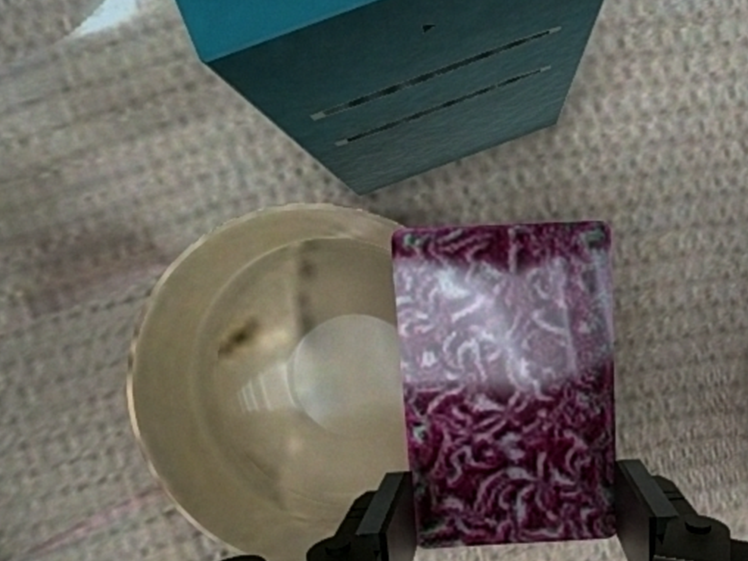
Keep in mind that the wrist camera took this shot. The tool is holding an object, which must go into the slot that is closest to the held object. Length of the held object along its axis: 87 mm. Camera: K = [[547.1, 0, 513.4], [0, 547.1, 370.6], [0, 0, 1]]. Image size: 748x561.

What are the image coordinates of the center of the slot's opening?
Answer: (436, 73)
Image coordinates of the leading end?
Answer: (501, 224)
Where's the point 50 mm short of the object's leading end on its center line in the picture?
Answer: (510, 414)
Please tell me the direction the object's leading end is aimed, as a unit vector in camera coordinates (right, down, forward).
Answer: [-0.05, -0.99, -0.14]
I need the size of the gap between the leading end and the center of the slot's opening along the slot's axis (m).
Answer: 0.0398 m
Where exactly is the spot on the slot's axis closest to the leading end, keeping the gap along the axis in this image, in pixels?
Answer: (492, 227)
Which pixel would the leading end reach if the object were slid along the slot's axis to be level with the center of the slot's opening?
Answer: (446, 70)
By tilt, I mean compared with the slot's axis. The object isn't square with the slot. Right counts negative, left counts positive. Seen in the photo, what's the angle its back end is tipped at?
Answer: 17°
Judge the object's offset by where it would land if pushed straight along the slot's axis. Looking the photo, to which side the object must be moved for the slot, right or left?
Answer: Left
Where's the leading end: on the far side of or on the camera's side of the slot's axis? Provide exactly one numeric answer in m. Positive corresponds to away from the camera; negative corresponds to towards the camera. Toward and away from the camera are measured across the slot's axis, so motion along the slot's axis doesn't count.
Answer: 0.0004
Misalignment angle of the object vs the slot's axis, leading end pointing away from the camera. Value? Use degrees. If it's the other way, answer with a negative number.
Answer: 0
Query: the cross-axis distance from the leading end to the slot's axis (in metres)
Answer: 0.0024 m
